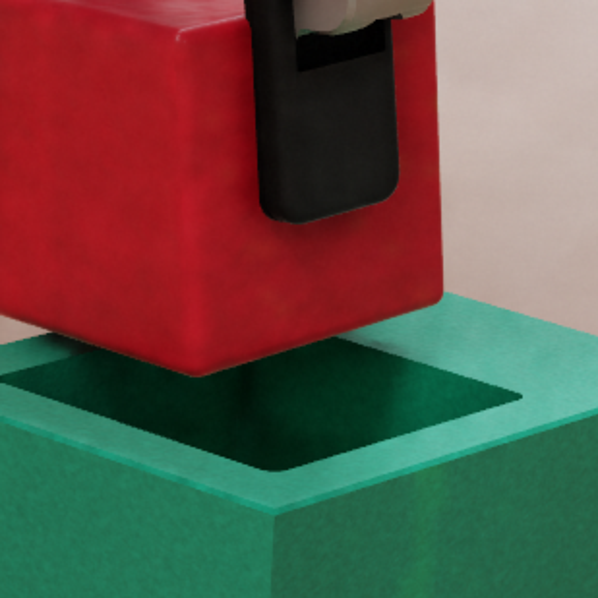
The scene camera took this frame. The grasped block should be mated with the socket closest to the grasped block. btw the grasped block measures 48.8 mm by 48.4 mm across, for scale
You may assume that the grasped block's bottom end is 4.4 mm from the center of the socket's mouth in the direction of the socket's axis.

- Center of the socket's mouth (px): [261, 387]
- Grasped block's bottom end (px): [214, 309]
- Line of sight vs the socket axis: 72.5 degrees
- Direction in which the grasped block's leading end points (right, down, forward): [0.02, 0.95, 0.32]
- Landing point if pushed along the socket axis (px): [213, 338]
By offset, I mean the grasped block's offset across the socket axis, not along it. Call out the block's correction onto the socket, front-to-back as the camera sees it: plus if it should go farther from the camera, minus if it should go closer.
-22 mm
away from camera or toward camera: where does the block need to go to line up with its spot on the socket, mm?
toward camera, 22 mm
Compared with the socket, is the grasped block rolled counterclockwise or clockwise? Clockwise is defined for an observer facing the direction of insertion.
Clockwise
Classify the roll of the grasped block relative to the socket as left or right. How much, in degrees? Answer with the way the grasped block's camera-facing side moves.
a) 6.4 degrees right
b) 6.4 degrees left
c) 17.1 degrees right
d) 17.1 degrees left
b
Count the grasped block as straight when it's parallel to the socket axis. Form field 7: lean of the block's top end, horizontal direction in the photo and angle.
Left, 5.2°
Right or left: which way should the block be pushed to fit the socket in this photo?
It should be pushed to the right.
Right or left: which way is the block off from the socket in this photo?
It's off to the left.
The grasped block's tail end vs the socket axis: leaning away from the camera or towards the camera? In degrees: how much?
Towards, 0.8 degrees
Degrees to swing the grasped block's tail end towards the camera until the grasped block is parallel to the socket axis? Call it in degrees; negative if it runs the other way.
-0.8
